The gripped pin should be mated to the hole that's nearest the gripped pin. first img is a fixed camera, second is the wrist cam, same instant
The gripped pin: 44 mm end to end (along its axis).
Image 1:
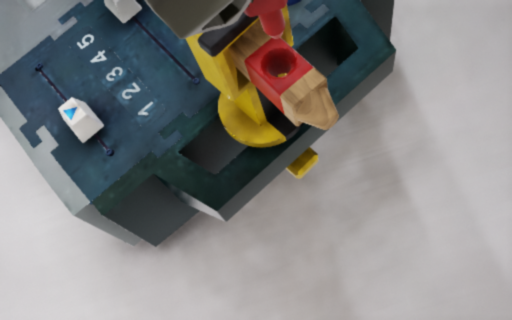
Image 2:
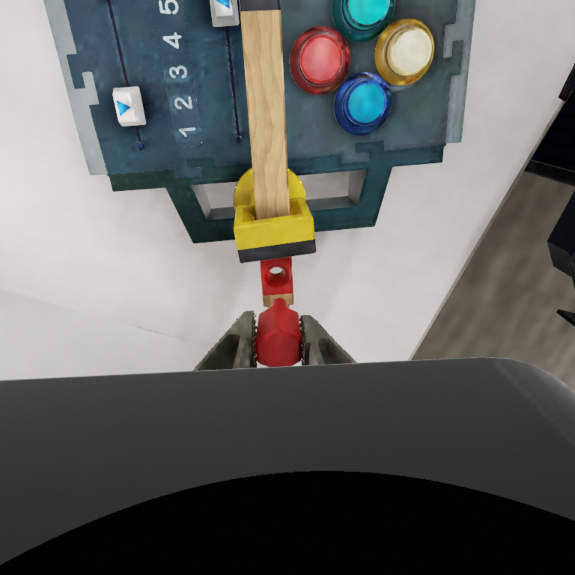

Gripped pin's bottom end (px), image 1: (277, 35)
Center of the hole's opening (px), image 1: (278, 63)
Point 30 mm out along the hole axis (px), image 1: (266, 9)
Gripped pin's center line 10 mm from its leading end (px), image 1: (271, 16)
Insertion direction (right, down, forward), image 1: [0.16, 0.37, 0.92]
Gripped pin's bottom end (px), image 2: (279, 300)
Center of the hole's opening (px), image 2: (276, 276)
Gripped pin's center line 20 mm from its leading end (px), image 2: (279, 320)
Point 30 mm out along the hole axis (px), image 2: (280, 304)
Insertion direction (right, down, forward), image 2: [-0.07, -0.42, 0.90]
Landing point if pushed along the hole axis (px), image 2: (277, 282)
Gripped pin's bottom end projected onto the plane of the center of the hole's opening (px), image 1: (284, 68)
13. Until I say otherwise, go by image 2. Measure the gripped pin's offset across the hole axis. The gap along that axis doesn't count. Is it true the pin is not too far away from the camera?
No
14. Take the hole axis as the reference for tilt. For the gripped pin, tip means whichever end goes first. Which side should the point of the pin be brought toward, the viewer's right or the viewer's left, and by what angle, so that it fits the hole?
The viewer's left, 3°
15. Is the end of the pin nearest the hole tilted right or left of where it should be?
right
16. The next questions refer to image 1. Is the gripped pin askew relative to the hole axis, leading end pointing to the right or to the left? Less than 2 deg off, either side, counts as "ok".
Right
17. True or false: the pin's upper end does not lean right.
true
